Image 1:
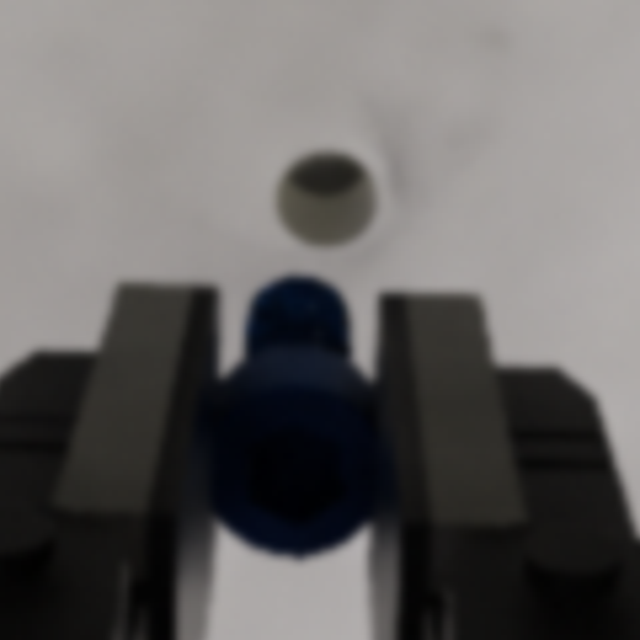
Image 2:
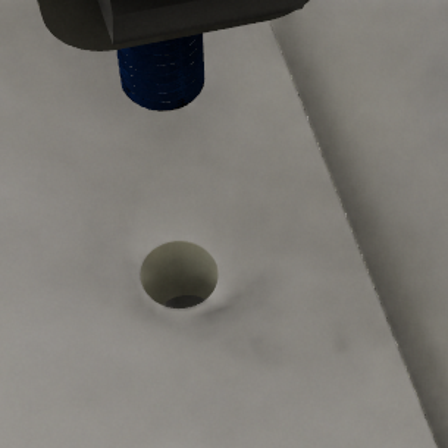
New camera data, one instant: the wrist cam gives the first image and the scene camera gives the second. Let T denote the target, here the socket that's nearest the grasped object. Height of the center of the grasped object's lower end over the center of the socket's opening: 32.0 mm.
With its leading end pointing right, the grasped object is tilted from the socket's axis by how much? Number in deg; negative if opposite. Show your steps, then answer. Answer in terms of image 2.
Leading end at x=162, y=78
10 mm back along its center line: x=156, y=2
If it were straight, that would be at x=152, y=4
The difference has a component of 4.3 px right
At about 11.55 px/mm, that's 4.3 / 11.55 = 0.4 mm
Its rear end leans asin(0.4 / 10) = 2° that way, so its leading end points left
Answer: -2

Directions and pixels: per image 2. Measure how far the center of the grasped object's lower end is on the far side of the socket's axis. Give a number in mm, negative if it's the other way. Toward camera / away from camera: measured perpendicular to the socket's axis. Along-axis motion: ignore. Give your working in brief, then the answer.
Image 2: leading end at x=162, y=78, socket at x=179, y=273
Image 1: leading end at x=298, y=320, socket at x=326, y=200
Let g be the gap along the axis, d the offset away from image 2's camera, and s the offset to the right in image 2
s ≈ 1.4 mm
In image 2 it looks 18.4 mm out along the axis: 0.5 g + 0.87 d - 0.01 s = 18.4
In image 1 it looks -2.5 mm across the axis (right is positive): -0.98 d + 0.21 s = -2.5
Solving: g = 31.9 mm, d = 2.9 mm
Answer: 2.9

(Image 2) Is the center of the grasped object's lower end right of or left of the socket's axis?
Right
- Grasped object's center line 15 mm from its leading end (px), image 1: x=296, y=397
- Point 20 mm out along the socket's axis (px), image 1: x=329, y=284
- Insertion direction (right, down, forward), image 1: [-0.01, -0.33, 0.94]
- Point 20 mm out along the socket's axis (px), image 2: x=163, y=177
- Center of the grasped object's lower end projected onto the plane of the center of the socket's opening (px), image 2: x=188, y=251
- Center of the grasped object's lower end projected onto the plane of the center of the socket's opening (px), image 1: x=297, y=180
